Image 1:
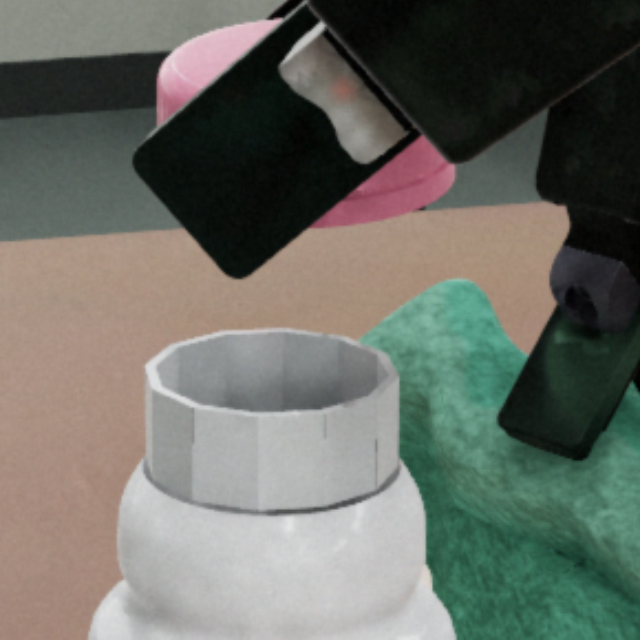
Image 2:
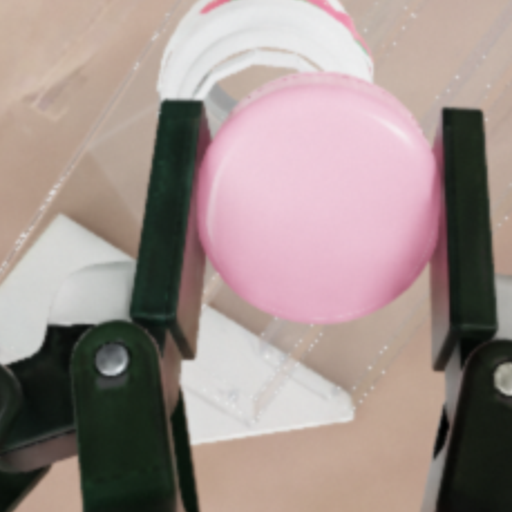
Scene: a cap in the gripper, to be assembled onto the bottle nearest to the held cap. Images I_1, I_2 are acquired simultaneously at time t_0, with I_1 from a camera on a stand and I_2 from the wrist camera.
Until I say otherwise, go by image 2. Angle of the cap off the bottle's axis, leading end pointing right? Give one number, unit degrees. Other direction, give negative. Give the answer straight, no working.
4

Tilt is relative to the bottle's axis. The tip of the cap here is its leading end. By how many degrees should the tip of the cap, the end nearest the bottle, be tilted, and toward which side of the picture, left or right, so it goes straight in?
4° to the left

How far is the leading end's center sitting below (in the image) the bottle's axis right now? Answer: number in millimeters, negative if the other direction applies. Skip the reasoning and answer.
2.5

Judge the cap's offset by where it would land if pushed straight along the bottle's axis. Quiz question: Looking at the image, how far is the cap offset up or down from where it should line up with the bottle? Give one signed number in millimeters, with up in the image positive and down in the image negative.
-2.5 mm

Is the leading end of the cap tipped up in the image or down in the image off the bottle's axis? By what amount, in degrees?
0 degrees

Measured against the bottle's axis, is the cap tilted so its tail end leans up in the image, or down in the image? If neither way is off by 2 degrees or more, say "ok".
ok
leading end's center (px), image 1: (306, 172)
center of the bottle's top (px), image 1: (271, 370)
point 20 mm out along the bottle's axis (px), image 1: (271, 229)
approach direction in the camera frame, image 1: [0.01, 0.96, 0.28]
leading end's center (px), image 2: (320, 185)
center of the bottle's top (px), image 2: (267, 142)
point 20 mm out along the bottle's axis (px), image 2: (267, 165)
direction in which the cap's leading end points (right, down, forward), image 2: [0.03, -0.26, 0.97]
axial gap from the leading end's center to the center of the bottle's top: 25.4 mm
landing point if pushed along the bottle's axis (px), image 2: (312, 153)
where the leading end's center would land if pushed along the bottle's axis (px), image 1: (306, 349)
